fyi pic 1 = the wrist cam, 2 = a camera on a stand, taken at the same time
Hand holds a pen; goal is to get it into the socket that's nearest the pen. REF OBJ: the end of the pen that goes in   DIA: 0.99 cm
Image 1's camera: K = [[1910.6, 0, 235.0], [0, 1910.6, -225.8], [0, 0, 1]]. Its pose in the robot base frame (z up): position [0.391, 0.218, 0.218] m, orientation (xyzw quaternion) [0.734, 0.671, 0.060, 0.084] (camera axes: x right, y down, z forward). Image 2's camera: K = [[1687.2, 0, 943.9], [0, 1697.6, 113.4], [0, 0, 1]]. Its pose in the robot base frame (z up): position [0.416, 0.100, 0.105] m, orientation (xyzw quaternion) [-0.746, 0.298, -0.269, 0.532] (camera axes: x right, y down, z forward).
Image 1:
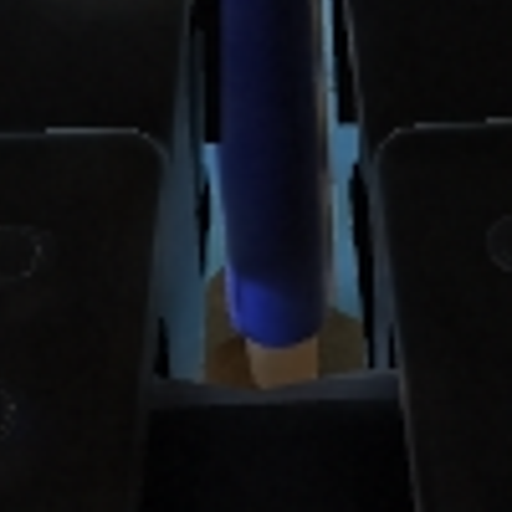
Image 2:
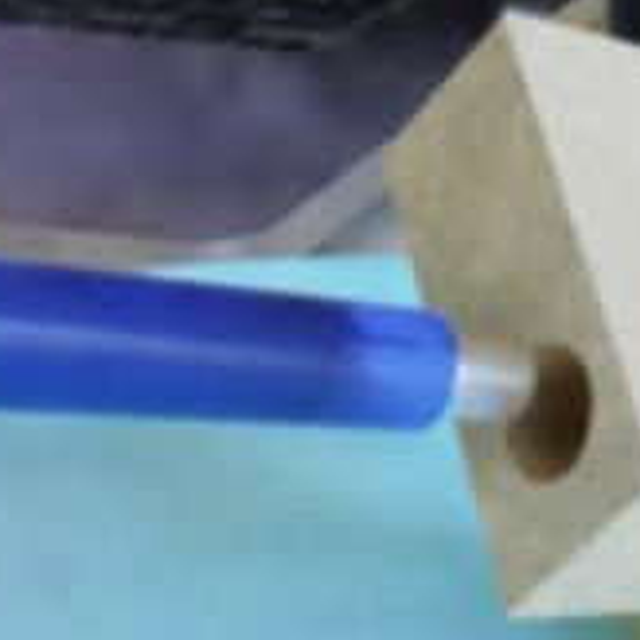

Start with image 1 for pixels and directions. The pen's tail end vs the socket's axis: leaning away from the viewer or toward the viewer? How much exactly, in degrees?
0°

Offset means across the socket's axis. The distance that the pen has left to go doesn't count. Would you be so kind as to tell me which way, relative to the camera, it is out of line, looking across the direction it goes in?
Toward the camera

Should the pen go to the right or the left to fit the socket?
It should go to the left.
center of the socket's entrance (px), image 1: [260, 374]
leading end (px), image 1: [284, 373]
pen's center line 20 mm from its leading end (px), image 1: [276, 229]
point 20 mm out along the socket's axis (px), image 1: [250, 232]
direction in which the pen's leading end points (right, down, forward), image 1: [0.05, 0.85, 0.52]
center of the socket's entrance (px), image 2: [547, 412]
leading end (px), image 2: [517, 379]
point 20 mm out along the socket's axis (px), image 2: [329, 399]
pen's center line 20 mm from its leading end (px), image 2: [295, 362]
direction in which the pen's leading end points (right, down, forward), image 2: [0.64, 0.18, 0.75]
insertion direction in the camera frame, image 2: [0.64, 0.18, 0.75]
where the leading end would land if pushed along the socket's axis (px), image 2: [537, 381]
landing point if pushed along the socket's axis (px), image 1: [285, 387]
